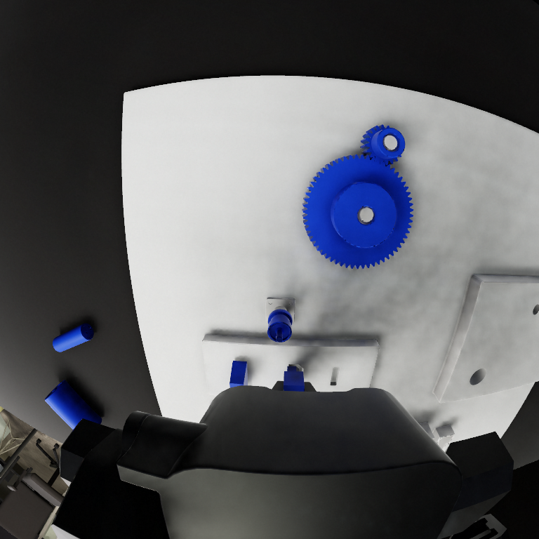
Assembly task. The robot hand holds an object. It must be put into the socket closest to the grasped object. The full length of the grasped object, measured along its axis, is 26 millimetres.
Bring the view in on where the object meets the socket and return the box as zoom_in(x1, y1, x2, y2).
zoom_in(250, 320, 350, 420)
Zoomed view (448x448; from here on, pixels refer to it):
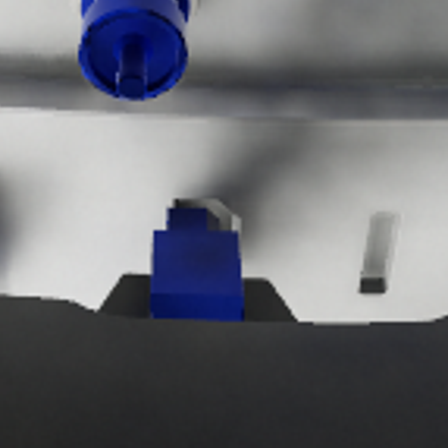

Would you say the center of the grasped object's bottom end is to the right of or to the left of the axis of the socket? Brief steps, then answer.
Leading end at (191, 254), socket at (204, 248)
Gap along the axis ≈ 1.3 mm
Pushed straight in, it lands at (191, 248)
Its miss has a component of 12.7 px to the left
Scale that way ≈ 6.64 px/mm
Offset = 12.7 / 6.64 = 1.9 mm
So: left

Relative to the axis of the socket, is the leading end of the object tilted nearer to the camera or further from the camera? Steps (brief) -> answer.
If it were straight, the object would be seen about 40° from end-on
It's seen about 32° from end-on
Its rear end leans 40 - 32 = 8° nearer to the camera, so its leading end points further from the camera
So: further

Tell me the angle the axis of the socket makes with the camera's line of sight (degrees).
40

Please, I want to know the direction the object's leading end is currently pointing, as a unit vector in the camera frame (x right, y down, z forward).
[0.06, -0.18, 0.98]

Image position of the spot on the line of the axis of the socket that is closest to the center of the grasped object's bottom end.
(204, 254)
